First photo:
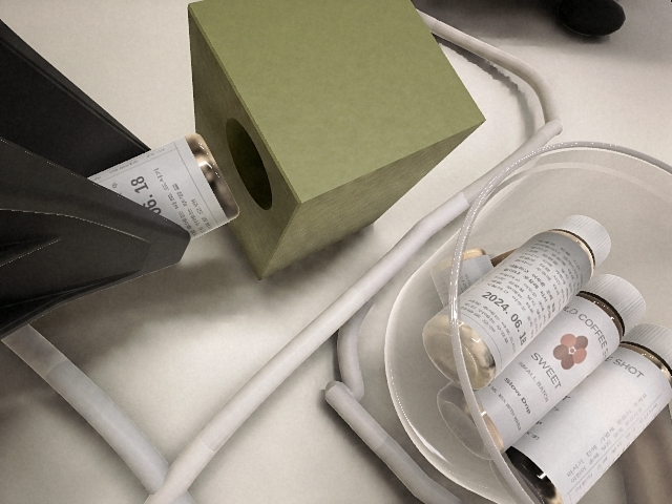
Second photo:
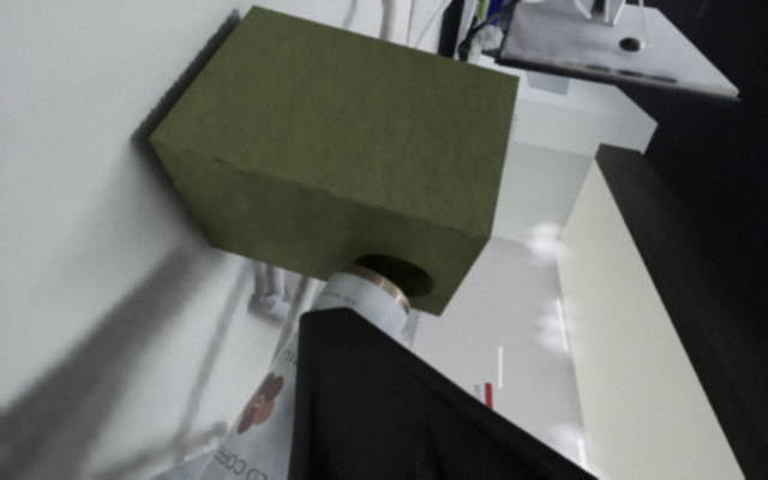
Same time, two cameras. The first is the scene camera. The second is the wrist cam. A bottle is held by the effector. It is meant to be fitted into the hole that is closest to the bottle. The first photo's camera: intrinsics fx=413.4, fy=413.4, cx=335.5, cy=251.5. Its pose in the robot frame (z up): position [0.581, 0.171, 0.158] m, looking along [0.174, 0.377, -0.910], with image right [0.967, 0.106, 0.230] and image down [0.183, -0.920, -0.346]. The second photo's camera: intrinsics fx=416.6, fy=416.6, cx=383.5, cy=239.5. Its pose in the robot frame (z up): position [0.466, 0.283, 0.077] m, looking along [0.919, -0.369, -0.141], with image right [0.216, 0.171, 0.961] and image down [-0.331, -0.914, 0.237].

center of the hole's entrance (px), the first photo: (248, 165)
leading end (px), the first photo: (221, 173)
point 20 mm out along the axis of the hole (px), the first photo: (172, 195)
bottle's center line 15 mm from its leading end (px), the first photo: (166, 198)
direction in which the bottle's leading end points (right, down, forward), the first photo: [0.87, -0.46, 0.17]
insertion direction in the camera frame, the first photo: [0.82, -0.43, 0.37]
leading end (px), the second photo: (374, 289)
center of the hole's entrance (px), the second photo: (393, 277)
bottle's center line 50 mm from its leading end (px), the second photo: (266, 470)
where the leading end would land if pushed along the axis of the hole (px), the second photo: (380, 269)
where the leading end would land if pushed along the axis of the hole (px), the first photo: (243, 165)
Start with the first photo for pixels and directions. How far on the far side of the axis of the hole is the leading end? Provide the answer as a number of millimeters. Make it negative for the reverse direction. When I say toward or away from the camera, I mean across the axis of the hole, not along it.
4.6
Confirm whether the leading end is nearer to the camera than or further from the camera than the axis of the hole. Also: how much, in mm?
further, 4.6 mm
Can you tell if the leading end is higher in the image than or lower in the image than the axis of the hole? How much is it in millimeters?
higher, 0.6 mm
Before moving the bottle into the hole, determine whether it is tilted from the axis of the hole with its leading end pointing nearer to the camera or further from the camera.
nearer
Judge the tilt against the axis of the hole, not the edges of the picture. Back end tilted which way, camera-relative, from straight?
Away from the camera.
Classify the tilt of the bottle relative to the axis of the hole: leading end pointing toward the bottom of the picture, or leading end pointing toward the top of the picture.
up
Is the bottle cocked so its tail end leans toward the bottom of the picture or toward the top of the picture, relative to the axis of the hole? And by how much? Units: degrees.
down, 3°
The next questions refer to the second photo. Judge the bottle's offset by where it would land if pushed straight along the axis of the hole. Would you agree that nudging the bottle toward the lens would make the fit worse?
Yes
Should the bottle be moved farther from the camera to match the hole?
Yes
